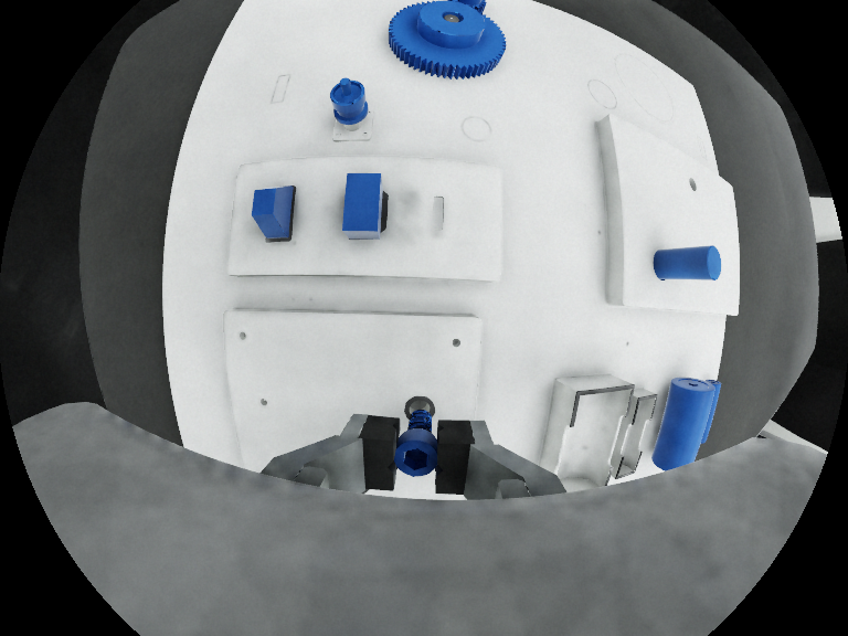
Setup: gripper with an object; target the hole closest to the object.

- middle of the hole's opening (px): (419, 409)
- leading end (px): (420, 418)
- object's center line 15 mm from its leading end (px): (418, 437)
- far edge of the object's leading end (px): (422, 428)
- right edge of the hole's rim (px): (430, 407)
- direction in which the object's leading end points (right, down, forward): [0.04, -0.08, 1.00]
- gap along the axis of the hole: 13.5 mm
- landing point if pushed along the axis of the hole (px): (417, 404)
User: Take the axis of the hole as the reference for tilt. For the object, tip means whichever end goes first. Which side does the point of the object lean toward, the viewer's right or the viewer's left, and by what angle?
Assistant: The viewer's right, 8°
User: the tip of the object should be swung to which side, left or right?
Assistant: left
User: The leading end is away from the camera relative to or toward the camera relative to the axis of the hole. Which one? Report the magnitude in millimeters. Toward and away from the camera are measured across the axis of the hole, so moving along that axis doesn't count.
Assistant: toward, 2.4 mm
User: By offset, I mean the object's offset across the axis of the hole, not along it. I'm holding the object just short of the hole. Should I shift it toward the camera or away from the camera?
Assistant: I should shift it away from the camera.
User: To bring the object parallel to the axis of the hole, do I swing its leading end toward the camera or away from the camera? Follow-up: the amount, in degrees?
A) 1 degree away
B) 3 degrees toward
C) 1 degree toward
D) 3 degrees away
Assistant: B
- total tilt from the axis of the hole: 8 degrees
